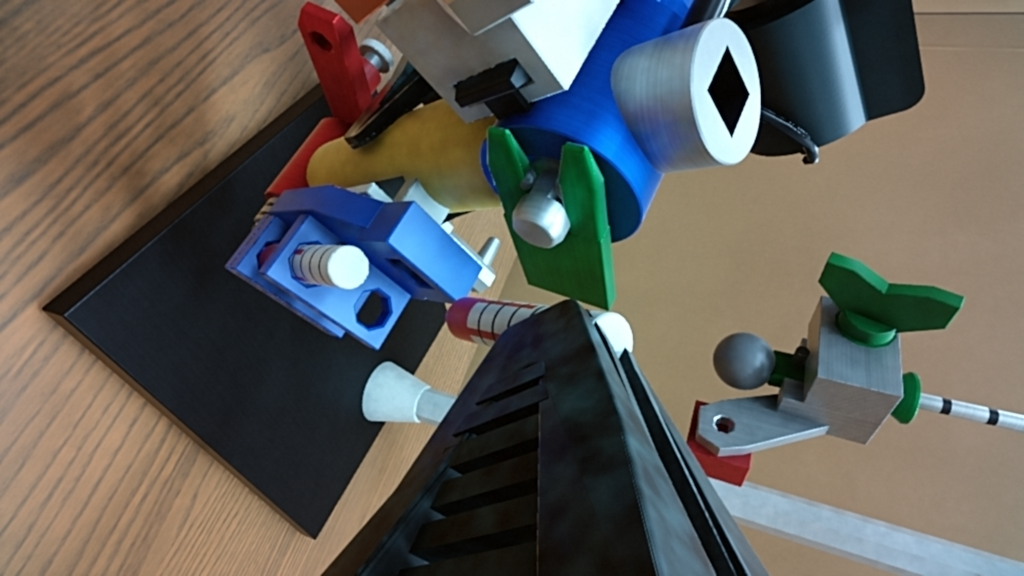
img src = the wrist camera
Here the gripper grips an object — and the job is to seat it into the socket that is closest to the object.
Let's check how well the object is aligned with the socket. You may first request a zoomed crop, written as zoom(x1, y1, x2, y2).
zoom(270, 130, 570, 430)
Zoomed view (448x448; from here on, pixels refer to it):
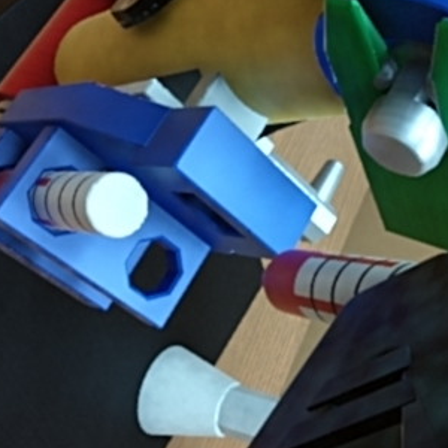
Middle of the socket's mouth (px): (154, 268)
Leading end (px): (283, 279)
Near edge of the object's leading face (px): (258, 274)
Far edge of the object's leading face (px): (307, 284)
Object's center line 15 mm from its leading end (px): (337, 289)
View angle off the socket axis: 29 degrees
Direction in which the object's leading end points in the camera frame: [-0.53, -0.04, 0.84]
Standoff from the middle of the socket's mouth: 35.4 mm
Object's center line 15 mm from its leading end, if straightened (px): (355, 292)
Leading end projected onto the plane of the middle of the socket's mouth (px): (158, 257)
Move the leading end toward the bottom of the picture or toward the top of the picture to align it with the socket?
Down
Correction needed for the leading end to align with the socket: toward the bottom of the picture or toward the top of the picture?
Down
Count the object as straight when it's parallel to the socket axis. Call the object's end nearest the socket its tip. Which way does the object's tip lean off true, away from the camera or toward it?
Away
